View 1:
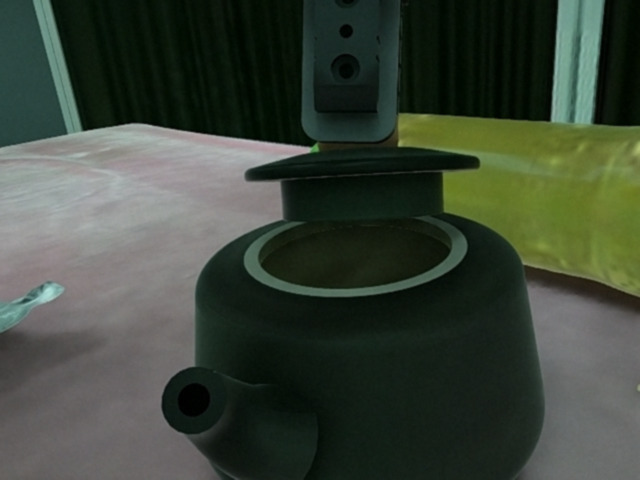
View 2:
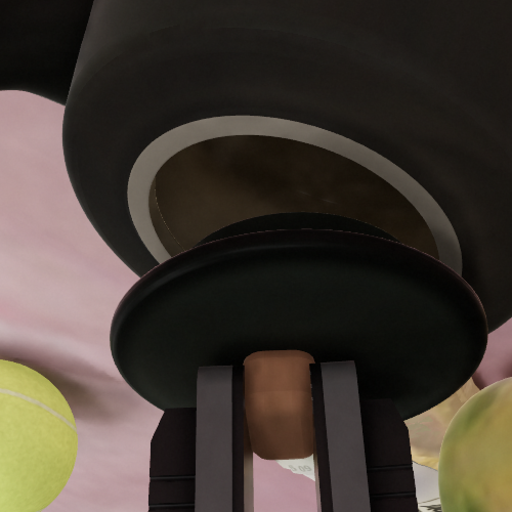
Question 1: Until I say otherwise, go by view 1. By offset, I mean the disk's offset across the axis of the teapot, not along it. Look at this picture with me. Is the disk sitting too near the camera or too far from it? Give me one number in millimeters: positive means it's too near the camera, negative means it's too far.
-3 mm
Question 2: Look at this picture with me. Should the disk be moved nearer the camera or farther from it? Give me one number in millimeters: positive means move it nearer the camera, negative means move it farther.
+3 mm
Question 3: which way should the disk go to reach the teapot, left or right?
left
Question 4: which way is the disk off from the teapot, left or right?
right
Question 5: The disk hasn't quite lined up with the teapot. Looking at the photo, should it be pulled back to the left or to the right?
It should be pulled back to the left.
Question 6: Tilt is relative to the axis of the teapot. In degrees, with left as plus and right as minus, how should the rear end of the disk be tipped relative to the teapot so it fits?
+2°
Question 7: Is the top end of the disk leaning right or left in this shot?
Right.
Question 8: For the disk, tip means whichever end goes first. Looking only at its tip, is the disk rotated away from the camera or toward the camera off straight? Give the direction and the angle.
Toward the camera, 16°
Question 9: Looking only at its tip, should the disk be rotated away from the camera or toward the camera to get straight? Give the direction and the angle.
Away from the camera, 16°
